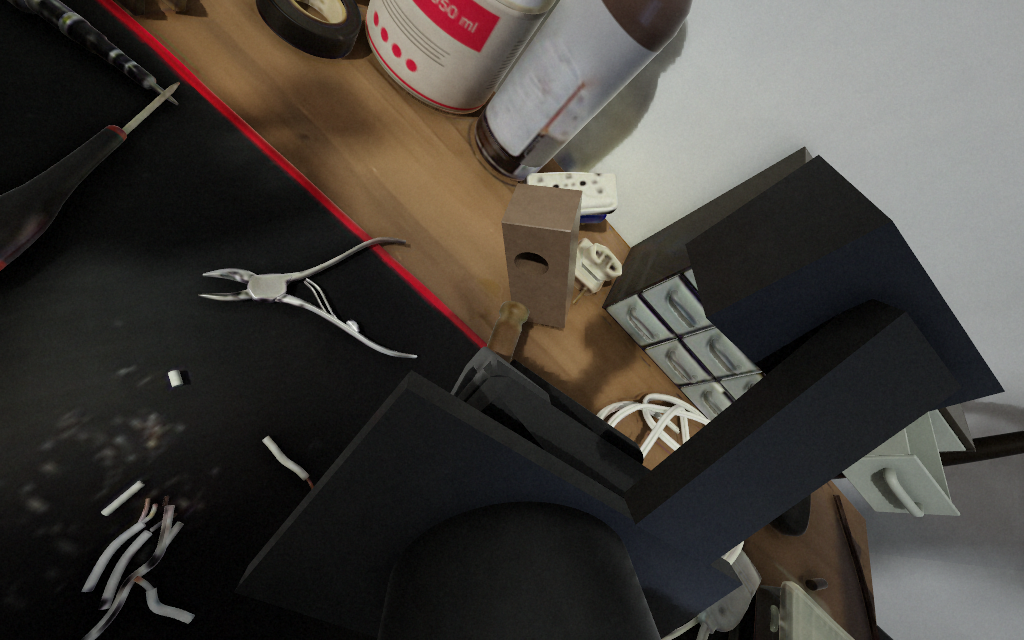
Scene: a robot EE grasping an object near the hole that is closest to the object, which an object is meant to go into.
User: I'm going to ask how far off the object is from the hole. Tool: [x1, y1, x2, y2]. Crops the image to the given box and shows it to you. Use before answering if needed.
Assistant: [430, 220, 590, 380]
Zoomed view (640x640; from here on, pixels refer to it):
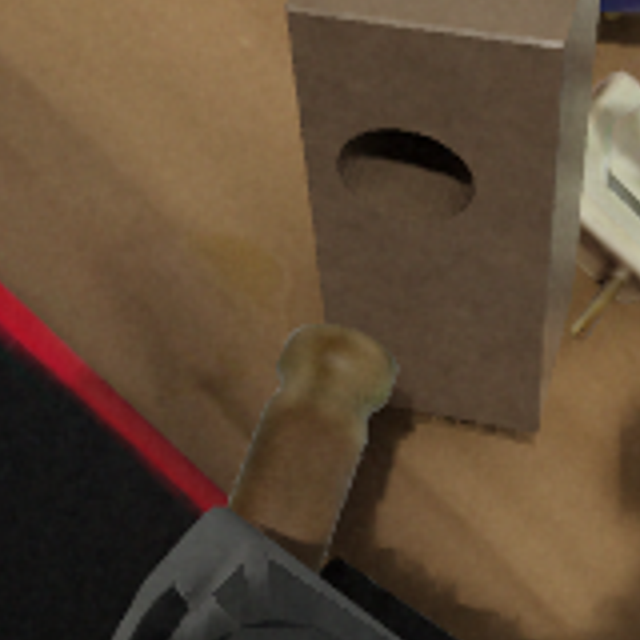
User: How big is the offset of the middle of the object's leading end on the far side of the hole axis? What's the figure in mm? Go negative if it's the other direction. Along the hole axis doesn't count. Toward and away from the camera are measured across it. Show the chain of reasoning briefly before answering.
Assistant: Leading end at [343, 351], hole at [405, 177]
Gap along the axis ≈ 34.0 mm
Pushed straight in, it lands at [407, 164]
Its miss has a component of 12.2 px to the near side
Scale that way ≈ 4.63 px/mm
Offset = 12.2 / 4.63 = 2.6 mm
Answer: -2.6
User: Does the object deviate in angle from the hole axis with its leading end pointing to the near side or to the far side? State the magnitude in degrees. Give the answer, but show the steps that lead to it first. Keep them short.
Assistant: Leading end at [343, 351]
20 mm back along its center line: [301, 477]
If it were straight, that would be at [300, 478]
The difference has a component of 1.1 px to the near side
At about 3.9 px/mm, that's 1.1 / 3.9 = 0.3 mm
Its tail end leans asin(0.3 / 20) = 1° that way, so its leading end points to the far side
Answer: 1° to the far side
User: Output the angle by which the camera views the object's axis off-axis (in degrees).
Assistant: 55
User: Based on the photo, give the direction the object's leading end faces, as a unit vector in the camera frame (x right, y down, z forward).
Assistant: [0.27, -0.80, 0.54]
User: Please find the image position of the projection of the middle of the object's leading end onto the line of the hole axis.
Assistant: [342, 362]
